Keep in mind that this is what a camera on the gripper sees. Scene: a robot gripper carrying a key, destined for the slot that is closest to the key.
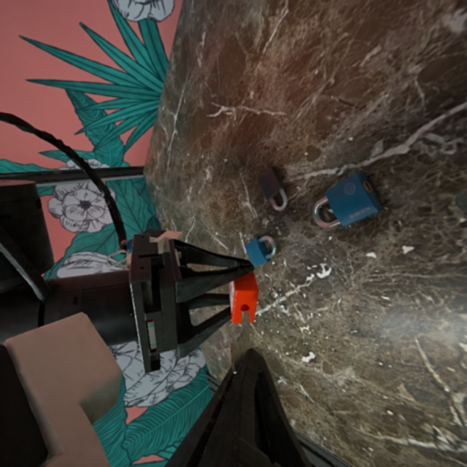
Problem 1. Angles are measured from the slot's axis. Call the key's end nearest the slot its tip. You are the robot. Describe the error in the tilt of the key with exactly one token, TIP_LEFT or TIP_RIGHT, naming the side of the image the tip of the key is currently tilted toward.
TIP_RIGHT
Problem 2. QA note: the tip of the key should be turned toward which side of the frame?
Left
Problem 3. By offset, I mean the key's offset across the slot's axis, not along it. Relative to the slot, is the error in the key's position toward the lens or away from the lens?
Toward the lens
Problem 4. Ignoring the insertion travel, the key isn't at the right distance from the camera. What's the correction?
Move it farther from the camera.
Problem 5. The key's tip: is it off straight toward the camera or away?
Away, by 7°.
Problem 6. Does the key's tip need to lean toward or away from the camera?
It needs to lean toward the camera.
